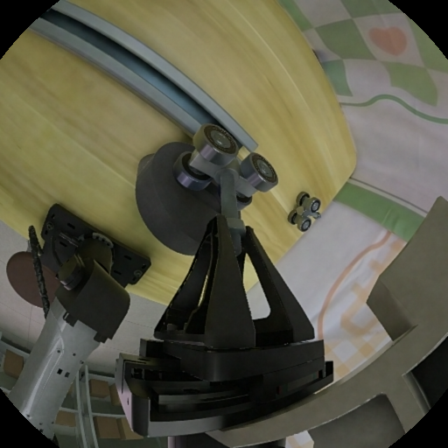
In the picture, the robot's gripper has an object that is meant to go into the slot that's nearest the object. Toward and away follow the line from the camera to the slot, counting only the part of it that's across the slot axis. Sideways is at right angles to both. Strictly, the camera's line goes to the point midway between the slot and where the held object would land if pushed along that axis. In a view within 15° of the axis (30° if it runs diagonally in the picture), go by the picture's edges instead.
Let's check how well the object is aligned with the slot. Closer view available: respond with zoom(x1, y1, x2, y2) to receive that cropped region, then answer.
zoom(140, 110, 300, 270)
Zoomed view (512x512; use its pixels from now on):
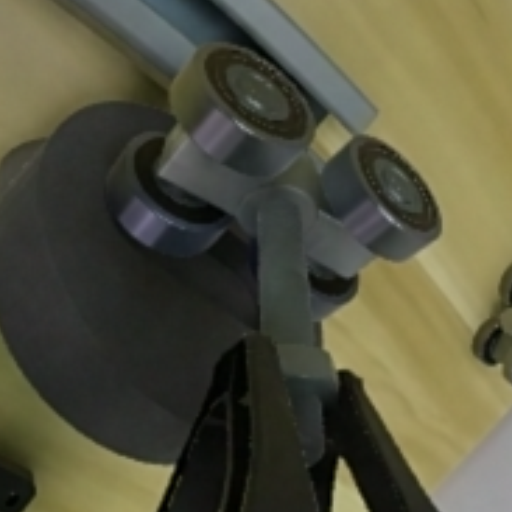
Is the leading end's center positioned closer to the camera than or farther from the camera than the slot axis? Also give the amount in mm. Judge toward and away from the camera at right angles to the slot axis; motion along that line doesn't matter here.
15.1 mm closer
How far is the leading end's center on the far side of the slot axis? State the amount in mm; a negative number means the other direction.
-15.1
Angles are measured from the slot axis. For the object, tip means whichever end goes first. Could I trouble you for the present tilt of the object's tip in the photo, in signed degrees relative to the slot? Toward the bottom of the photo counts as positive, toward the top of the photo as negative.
+8°
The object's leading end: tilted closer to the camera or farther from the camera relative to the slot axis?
Farther
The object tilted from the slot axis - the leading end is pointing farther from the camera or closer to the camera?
Farther
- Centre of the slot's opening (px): (204, 251)
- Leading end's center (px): (230, 240)
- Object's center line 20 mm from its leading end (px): (270, 200)
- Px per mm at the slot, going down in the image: 3.0
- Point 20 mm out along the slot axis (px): (248, 221)
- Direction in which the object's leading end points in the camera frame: [-0.59, 0.42, 0.69]
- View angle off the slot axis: 56°
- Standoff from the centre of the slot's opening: 20.0 mm
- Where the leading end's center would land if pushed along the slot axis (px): (184, 271)
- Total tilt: 11°
